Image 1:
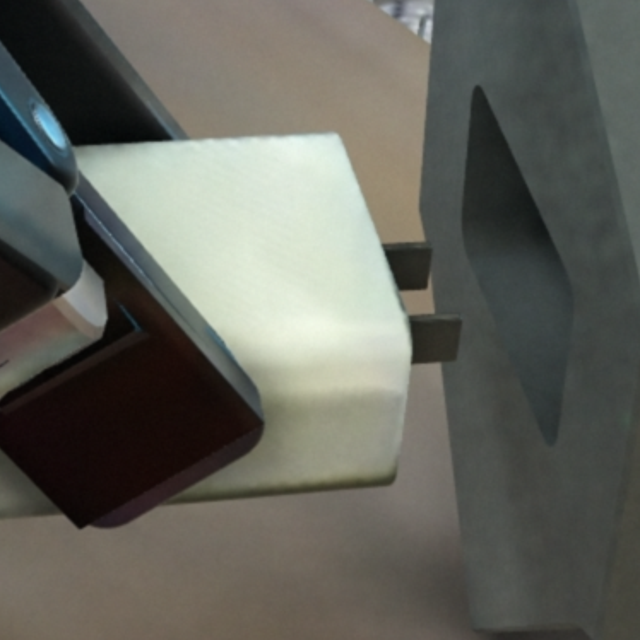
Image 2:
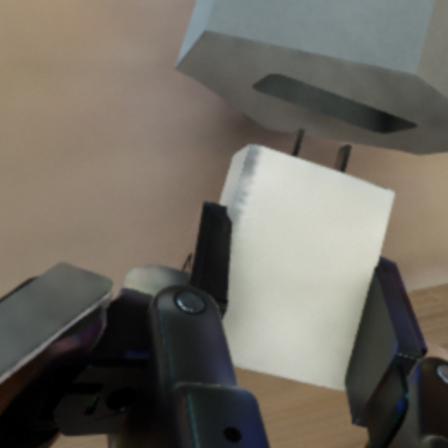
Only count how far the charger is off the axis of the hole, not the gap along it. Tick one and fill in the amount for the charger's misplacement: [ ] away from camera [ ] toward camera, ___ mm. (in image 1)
Away from camera, 1.8 mm
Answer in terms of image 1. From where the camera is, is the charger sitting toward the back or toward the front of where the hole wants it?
back
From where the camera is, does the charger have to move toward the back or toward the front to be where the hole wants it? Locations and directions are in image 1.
front
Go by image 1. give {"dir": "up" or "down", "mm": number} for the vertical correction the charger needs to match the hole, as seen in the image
{"dir": "up", "mm": 3.2}
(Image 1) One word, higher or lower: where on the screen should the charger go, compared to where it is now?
higher
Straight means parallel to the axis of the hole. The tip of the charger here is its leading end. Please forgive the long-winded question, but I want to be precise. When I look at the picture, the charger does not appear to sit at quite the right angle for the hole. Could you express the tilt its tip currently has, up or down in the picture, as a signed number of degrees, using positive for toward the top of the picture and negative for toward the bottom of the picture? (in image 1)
-2.8°
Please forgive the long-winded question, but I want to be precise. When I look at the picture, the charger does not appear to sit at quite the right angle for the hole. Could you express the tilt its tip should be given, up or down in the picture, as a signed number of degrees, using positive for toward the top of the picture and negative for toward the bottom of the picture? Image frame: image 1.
+2.8°
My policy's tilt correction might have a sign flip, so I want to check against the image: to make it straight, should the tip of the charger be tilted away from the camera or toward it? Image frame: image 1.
The tip should be tilted toward the camera.
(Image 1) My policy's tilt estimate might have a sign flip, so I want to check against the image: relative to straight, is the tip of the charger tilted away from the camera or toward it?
The tip is tilted away from the camera.
